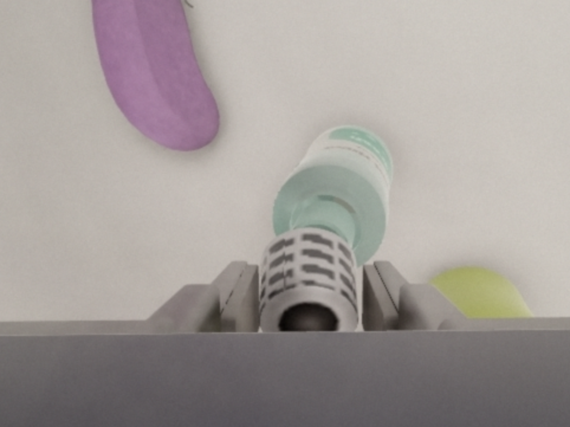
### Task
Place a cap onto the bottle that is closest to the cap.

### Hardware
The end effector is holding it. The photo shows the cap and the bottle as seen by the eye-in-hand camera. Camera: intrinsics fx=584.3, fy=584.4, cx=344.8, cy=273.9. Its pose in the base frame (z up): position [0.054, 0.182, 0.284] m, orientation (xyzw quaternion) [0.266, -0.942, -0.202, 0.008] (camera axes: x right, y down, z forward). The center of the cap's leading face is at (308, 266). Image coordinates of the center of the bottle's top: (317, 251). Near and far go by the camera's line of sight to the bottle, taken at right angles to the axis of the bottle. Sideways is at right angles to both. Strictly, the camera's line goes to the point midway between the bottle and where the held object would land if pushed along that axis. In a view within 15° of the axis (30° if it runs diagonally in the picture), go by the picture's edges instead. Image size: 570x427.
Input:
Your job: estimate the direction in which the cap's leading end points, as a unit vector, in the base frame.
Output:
[0.27, -0.18, -0.95]

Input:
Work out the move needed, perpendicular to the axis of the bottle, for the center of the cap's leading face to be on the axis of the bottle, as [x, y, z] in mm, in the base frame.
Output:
[-0.6, -0.7, 0.0]

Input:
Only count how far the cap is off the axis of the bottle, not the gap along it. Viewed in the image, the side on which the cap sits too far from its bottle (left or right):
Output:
Left

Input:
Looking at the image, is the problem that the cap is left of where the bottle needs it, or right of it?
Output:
It's left of it.

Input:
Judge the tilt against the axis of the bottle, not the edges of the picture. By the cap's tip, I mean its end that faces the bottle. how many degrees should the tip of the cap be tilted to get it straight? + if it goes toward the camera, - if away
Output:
-13°

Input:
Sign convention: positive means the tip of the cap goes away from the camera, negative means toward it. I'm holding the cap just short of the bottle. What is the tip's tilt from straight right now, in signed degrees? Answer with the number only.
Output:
-13

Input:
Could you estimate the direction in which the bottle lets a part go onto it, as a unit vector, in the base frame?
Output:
[0.00, 0.00, -1.00]

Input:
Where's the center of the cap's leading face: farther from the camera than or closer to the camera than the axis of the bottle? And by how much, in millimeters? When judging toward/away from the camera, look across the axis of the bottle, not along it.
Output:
0.6 mm farther

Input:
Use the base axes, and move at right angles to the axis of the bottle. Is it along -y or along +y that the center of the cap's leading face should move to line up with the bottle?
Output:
-y
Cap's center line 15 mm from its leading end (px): (308, 302)
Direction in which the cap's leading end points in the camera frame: [-0.05, -0.64, 0.77]
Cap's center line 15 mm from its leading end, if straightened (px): (299, 288)
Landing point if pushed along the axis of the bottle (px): (314, 252)
